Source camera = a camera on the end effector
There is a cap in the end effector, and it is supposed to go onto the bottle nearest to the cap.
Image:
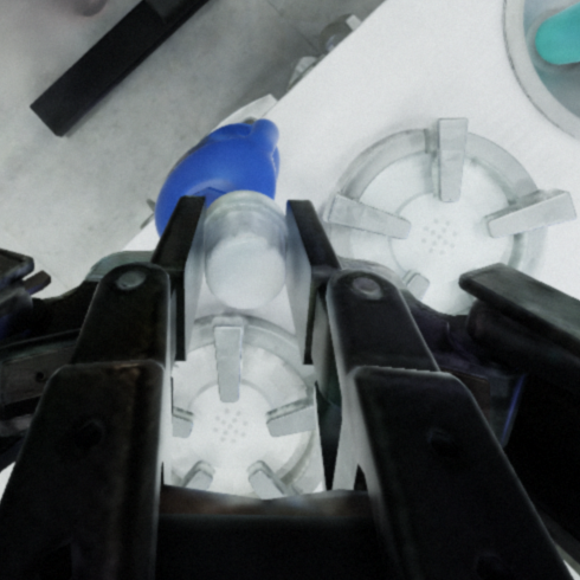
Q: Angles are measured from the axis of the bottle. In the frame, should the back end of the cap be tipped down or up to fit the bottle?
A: up
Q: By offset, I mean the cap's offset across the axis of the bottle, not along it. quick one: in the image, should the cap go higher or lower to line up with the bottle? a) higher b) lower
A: b
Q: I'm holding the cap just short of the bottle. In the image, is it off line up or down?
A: up
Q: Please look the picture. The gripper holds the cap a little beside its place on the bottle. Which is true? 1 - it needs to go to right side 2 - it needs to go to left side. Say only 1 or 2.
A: 2
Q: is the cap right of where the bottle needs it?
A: yes
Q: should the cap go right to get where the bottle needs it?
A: no
